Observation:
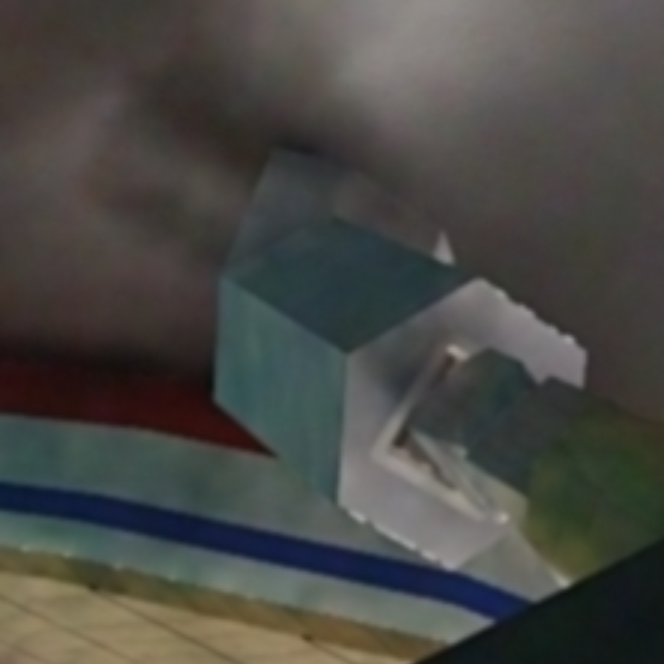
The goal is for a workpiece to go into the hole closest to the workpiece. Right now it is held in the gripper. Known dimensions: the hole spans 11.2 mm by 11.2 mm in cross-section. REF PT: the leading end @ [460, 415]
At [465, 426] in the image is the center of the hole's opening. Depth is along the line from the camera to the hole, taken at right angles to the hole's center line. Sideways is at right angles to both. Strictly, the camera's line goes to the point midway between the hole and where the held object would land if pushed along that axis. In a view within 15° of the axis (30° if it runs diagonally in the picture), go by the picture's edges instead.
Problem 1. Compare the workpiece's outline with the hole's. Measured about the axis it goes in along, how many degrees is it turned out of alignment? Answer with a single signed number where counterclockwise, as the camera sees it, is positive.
-18 degrees
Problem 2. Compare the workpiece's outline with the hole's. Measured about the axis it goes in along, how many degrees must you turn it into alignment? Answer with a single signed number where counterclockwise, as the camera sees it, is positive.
+18 degrees
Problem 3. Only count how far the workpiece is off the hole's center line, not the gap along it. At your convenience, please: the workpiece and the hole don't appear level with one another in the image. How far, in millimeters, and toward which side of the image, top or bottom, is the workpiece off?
Toward the top, 0.6 mm
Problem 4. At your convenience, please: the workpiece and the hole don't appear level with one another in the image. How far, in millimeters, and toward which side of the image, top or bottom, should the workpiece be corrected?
Toward the bottom, 0.6 mm
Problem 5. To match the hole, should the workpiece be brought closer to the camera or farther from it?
Farther
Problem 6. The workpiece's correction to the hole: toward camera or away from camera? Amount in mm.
Away from camera, 2.5 mm.
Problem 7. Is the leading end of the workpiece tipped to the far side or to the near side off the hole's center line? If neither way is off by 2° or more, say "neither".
neither
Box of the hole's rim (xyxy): [384, 343, 542, 506]
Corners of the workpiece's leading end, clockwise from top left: [398, 414], [468, 348], [521, 416], [452, 481]
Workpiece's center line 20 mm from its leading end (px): [570, 475]
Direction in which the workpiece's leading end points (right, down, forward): [-0.46, -0.21, 0.86]
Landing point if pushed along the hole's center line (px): [448, 407]
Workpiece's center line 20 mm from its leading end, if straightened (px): [564, 479]
